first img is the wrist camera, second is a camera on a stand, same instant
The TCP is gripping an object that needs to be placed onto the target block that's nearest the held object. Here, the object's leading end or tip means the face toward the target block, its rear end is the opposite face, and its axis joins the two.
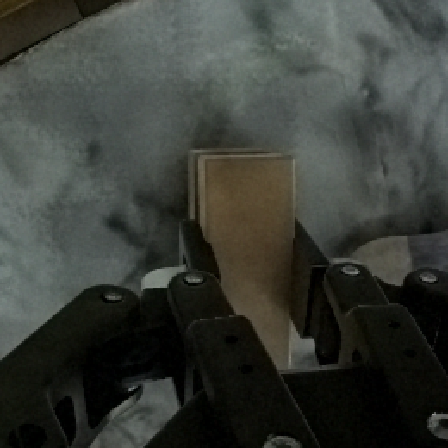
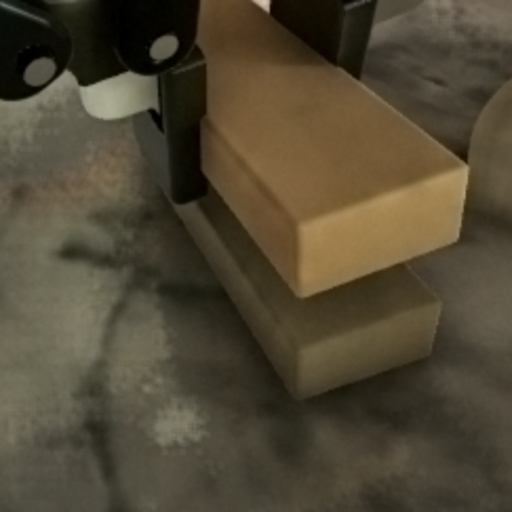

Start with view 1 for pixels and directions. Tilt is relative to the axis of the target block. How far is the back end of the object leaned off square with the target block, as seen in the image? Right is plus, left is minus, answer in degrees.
-2°
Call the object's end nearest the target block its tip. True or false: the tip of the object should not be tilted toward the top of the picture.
False
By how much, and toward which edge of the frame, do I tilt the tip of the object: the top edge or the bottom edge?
2° toward the top edge
